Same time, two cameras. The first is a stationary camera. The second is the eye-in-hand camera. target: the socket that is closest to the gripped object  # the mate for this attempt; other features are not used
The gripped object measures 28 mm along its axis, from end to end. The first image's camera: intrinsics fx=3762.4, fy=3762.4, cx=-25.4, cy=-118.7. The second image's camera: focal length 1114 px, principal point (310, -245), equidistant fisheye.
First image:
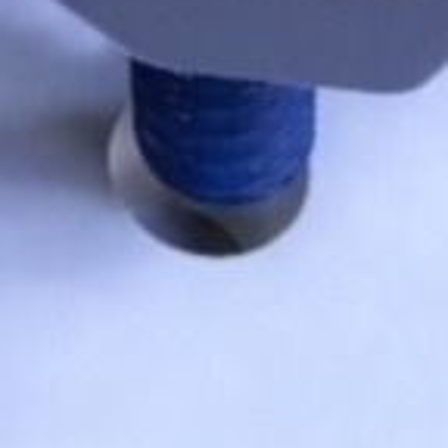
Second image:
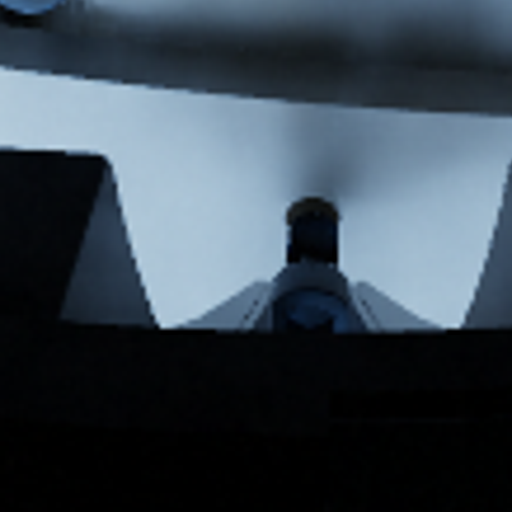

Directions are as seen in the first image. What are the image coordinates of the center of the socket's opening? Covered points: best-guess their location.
(209, 163)

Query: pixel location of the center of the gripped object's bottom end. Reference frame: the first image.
(224, 130)

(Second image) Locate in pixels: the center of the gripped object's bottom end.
(313, 231)

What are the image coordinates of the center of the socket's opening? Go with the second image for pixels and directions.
(312, 219)

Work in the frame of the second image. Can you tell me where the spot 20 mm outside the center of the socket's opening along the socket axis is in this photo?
(309, 299)

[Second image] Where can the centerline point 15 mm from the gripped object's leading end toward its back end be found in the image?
(311, 278)

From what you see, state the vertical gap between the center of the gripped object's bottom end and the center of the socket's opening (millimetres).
3.0

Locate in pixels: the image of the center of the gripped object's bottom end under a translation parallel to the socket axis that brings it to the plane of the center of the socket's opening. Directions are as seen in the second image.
(313, 220)

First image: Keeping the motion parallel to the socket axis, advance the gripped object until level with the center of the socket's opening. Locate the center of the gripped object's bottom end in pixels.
(213, 160)

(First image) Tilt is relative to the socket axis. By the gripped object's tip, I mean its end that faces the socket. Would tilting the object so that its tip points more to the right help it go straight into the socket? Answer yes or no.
no

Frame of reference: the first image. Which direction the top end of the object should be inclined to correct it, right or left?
It should be inclined to the right.

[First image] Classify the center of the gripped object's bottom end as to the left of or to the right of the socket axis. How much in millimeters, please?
0.1 mm right
